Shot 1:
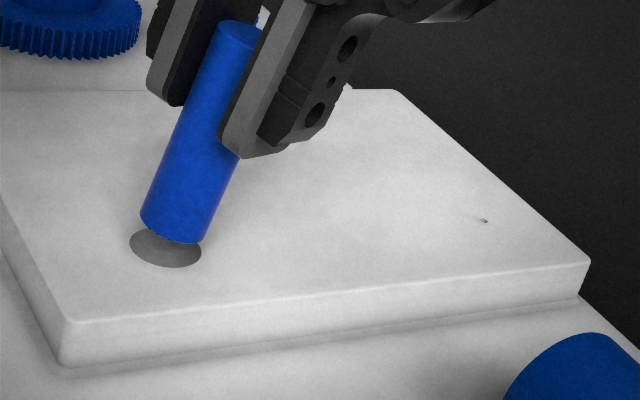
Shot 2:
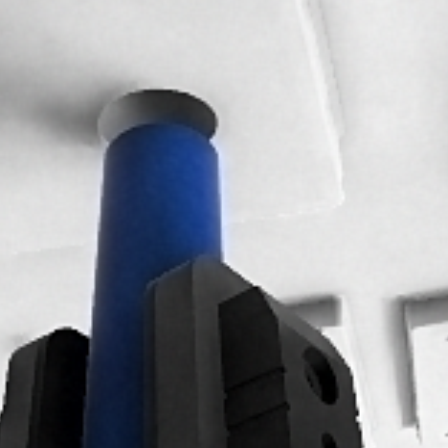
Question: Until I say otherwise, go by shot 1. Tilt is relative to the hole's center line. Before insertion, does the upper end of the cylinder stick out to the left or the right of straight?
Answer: right
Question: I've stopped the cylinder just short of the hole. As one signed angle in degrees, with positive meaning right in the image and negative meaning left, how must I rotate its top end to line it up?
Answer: -10°
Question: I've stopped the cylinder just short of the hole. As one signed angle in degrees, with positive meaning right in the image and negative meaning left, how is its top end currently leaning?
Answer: 10°
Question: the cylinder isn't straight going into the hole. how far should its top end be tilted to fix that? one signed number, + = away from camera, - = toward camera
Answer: -4°
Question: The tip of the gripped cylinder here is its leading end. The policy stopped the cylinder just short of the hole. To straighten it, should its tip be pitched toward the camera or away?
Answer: Its tip should be pitched away from the camera.
